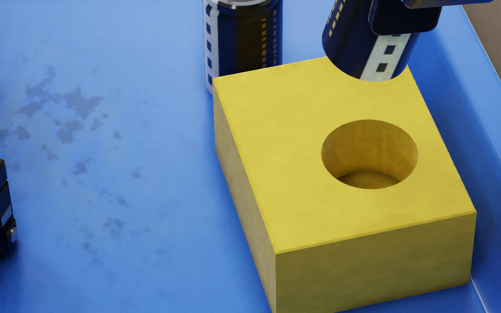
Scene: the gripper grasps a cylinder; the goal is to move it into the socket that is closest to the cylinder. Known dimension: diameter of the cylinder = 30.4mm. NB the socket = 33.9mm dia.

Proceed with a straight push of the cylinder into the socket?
No. Tilt the cylinder's tail end 15° left and 4° to the far side, pivoting on its lower end. Move the cylinder 3 mm right and 10 mm to the near side. Then push it straight in.
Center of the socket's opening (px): [369, 153]
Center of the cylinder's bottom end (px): [364, 49]
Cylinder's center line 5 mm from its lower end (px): [368, 39]
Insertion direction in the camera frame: [0.02, 0.69, 0.72]
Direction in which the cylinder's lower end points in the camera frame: [-0.24, 0.61, 0.76]
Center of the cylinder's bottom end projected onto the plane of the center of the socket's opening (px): [361, 133]
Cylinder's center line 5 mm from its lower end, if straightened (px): [364, 38]
